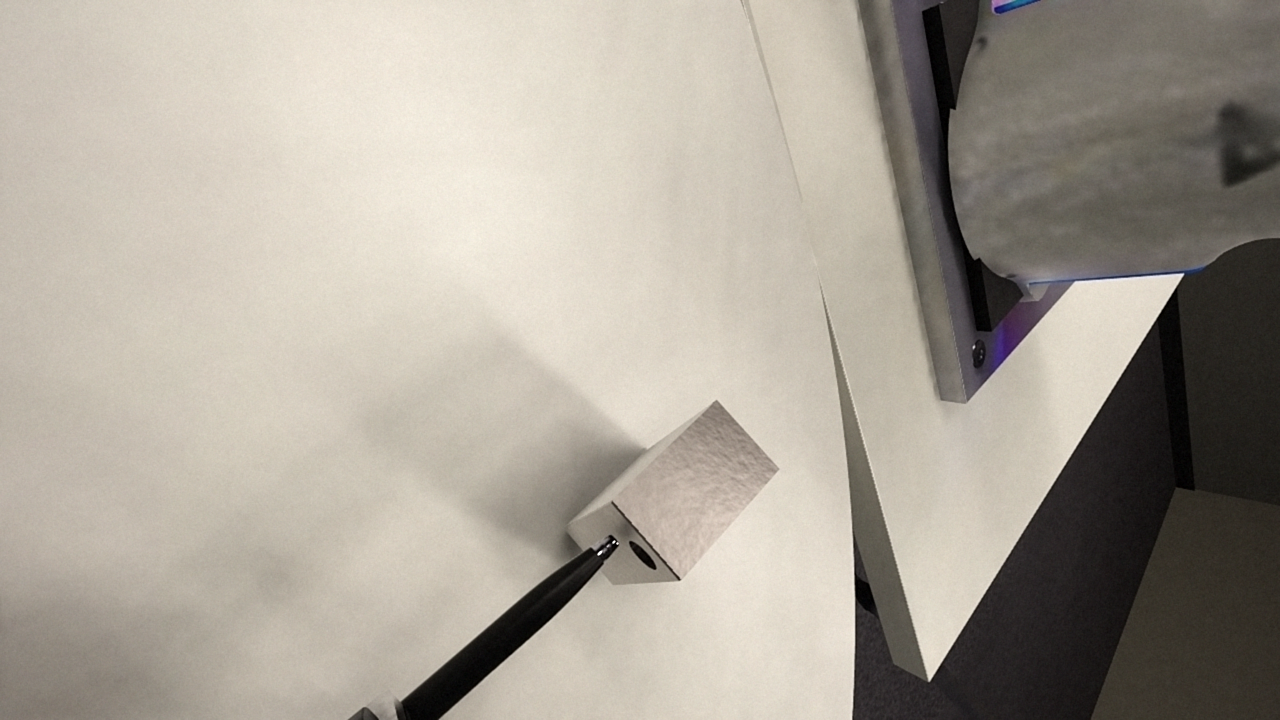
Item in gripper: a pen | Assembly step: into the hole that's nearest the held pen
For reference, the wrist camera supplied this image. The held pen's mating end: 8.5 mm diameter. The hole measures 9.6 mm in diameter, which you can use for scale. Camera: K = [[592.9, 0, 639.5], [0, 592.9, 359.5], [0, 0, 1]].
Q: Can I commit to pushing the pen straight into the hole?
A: No. Swing the pen's tail end 4° right and 5° closer to the camera, pivoting on its leading end. Shift the pen 7.7 mm right and 3.4 mm closer to the camera. Then slide it straight in.
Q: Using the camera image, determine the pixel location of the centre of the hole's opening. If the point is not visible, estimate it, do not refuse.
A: (642, 555)
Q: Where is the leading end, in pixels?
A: (615, 539)
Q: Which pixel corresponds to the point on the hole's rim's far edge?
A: (638, 558)
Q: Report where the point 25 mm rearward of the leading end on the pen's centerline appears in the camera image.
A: (536, 608)
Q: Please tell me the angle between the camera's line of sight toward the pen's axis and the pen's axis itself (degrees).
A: 81
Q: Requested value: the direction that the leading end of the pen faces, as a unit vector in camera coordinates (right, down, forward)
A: [0.75, -0.55, 0.37]
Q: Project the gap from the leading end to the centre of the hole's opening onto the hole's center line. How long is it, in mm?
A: 1.5 mm
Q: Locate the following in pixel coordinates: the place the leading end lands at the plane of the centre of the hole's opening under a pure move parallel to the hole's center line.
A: (619, 535)
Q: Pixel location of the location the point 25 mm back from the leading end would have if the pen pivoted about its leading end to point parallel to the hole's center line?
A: (541, 613)
